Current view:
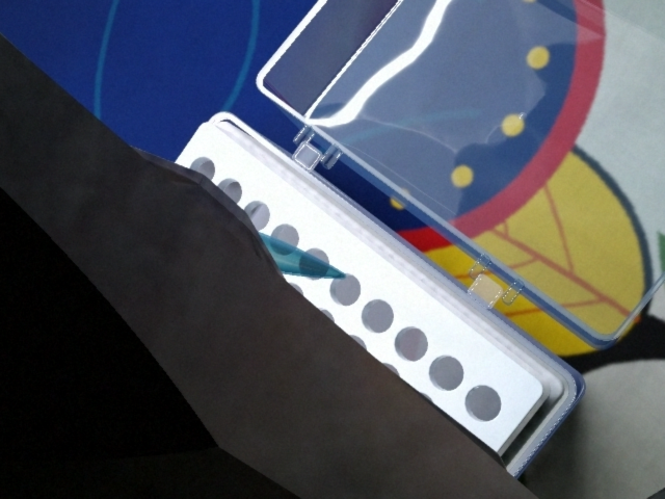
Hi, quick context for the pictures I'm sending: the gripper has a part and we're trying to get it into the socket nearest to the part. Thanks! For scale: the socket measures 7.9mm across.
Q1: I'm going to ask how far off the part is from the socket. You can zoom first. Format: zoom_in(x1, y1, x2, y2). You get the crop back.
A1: zoom_in(260, 210, 370, 320)
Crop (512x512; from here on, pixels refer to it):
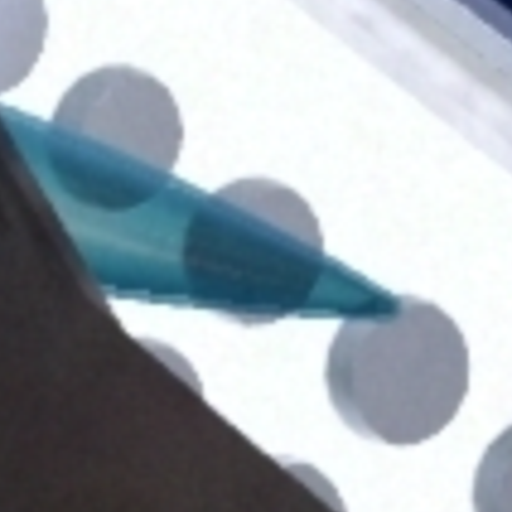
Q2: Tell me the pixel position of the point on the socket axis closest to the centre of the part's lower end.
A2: (381, 366)
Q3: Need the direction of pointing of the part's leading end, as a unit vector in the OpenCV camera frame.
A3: [0.37, 0.13, 0.92]
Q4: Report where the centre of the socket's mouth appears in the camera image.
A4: (397, 371)
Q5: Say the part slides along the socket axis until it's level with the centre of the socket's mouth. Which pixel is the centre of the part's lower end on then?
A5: (405, 312)
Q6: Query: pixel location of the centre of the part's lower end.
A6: (389, 307)
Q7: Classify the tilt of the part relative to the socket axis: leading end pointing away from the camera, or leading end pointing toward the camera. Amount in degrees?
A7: 0°
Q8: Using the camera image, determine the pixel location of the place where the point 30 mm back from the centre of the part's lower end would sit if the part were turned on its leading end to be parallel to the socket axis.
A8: (142, 232)
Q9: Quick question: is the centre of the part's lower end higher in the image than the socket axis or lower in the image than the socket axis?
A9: Higher
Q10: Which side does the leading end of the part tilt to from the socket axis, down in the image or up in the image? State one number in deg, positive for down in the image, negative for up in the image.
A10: 0
